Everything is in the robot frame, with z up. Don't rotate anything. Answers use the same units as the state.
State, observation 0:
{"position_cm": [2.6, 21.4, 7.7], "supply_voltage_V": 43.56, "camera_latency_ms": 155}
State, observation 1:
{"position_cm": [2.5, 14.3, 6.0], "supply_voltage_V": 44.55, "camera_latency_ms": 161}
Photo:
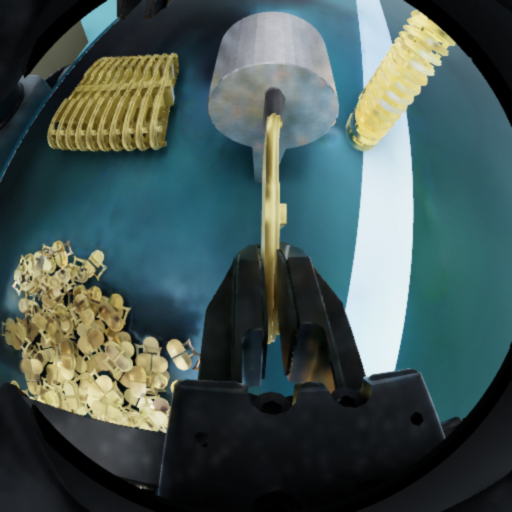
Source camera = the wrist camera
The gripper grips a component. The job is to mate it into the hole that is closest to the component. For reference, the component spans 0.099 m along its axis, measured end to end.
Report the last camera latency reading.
161 ms
